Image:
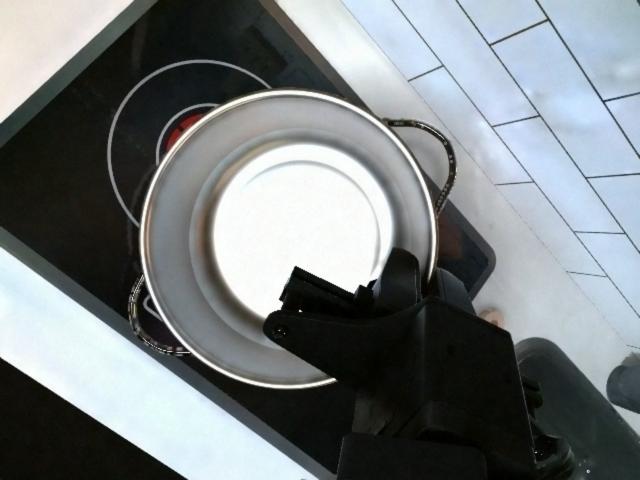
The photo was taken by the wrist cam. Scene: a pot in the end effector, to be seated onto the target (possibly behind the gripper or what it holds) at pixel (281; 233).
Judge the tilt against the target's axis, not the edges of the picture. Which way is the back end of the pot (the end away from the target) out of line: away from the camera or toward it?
Toward it
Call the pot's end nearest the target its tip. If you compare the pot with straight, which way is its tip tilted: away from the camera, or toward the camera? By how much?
Away from the camera, 28 degrees
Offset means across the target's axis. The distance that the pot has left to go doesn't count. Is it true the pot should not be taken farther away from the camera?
No
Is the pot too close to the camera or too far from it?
Too close
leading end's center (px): [300, 239]
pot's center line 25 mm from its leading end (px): [293, 239]
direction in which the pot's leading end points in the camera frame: [0.08, 0.01, 1.00]
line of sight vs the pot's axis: 7 degrees
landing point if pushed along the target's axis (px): [274, 236]
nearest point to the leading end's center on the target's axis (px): [307, 236]
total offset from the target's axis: 4.0 mm
